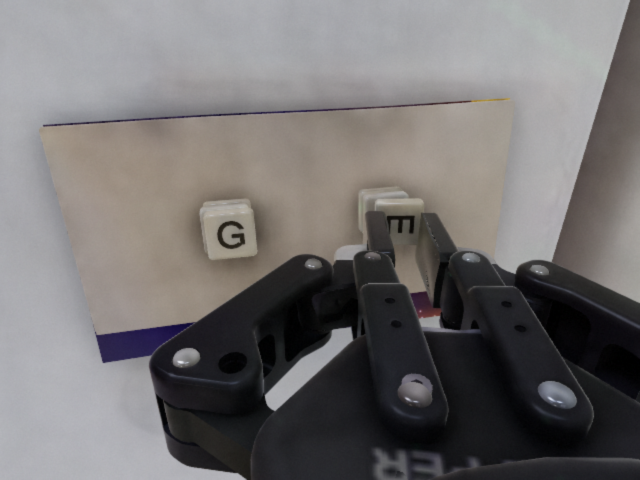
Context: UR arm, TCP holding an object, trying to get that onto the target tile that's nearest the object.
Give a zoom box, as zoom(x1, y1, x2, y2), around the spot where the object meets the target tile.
zoom(340, 150, 440, 250)
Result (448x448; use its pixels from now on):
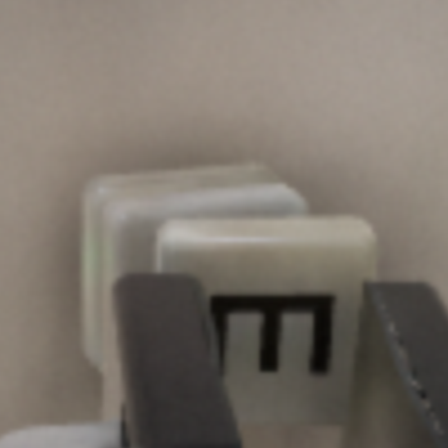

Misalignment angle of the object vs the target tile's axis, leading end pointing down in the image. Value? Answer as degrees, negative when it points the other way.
-5.3

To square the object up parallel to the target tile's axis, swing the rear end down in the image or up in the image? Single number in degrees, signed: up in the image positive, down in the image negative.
5.3

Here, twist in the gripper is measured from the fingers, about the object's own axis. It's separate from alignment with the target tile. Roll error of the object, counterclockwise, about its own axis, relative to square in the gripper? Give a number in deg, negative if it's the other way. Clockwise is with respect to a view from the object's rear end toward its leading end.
1.9

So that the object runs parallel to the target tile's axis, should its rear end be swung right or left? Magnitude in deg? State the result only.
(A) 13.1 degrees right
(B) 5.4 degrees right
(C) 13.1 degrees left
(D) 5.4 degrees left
A

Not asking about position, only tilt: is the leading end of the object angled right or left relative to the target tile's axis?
right

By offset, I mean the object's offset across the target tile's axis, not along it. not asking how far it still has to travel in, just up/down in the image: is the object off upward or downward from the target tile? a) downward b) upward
b

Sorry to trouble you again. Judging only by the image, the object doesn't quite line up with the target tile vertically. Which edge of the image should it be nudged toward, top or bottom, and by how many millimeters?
Bottom, 1 mm

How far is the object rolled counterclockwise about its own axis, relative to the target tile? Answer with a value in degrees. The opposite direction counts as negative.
-0.4
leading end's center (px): (257,314)
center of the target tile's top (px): (212,299)
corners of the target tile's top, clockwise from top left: (115,211), (311,192), (304,383), (115,404)
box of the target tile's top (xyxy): [115, 192, 311, 404]
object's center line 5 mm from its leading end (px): (264,336)
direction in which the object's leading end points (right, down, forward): [0.04, -0.44, 0.90]
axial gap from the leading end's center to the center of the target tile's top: 7 mm
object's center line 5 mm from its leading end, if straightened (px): (277,331)
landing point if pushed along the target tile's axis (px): (230,291)
